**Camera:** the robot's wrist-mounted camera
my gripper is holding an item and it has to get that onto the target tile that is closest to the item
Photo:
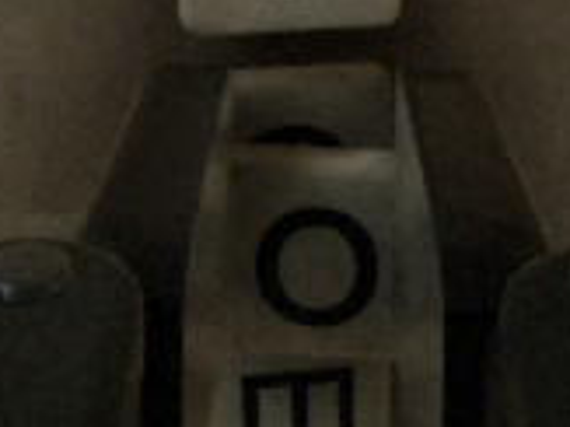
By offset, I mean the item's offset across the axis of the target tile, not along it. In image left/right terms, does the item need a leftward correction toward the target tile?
Yes
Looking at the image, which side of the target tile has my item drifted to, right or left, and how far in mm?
Right, 0.7 mm
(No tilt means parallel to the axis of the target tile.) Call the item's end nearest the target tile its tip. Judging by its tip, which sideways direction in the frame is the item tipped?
Right
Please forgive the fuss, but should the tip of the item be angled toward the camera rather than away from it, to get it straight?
Yes
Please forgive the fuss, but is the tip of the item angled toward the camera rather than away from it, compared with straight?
No
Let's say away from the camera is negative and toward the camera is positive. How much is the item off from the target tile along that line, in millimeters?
-5.2 mm
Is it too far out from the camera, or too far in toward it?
Too far out from the camera, 5.2 mm.
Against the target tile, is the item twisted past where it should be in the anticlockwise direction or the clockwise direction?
clockwise
